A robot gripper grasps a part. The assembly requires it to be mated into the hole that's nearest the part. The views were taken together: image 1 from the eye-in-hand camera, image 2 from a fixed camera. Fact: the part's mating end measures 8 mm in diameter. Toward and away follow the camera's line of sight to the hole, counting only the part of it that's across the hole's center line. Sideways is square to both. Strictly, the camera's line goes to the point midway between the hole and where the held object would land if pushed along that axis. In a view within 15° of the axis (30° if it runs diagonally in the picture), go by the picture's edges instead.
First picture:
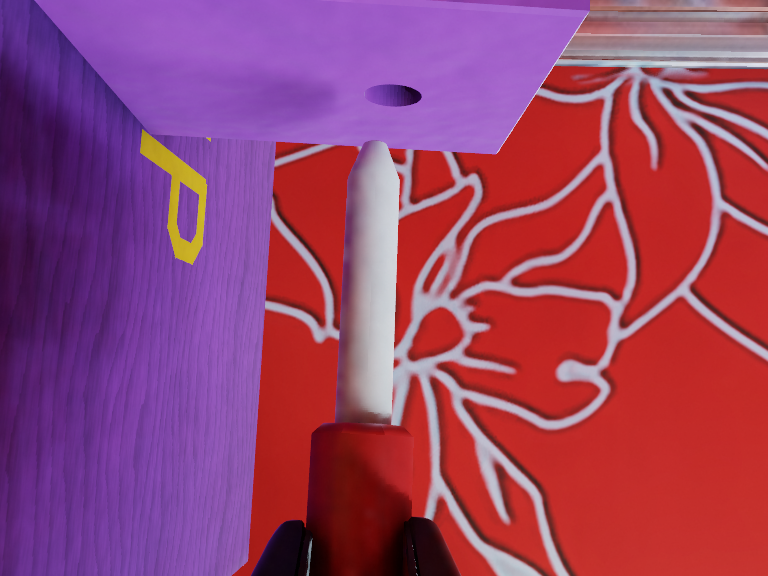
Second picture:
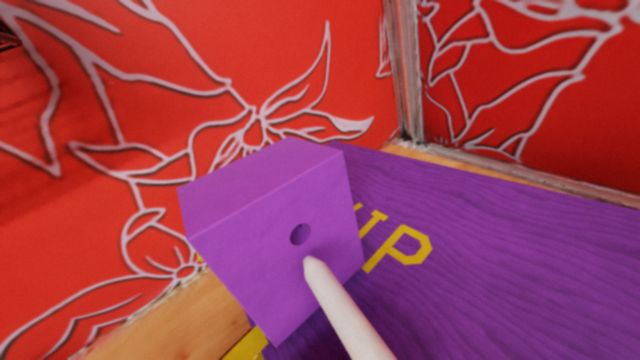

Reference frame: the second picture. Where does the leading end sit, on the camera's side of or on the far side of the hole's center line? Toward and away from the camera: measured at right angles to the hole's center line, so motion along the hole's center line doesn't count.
far side

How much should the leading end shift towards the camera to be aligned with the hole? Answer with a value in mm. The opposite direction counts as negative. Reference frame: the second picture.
+1.4

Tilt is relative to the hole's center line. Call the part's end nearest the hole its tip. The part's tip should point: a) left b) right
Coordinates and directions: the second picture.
a

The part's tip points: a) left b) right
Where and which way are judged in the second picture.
b
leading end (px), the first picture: (375, 144)
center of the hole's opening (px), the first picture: (392, 95)
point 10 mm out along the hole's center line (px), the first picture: (389, 155)
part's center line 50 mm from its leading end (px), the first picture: (360, 475)
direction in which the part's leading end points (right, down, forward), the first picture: [0.04, -0.97, 0.24]
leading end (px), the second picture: (307, 259)
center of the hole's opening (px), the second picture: (300, 234)
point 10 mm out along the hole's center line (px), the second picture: (315, 248)
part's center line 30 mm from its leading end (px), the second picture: (364, 344)
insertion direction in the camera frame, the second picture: [-0.59, -0.29, 0.75]
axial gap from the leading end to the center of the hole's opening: 9.5 mm
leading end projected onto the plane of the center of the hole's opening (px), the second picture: (294, 245)
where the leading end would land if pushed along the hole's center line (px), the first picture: (378, 85)
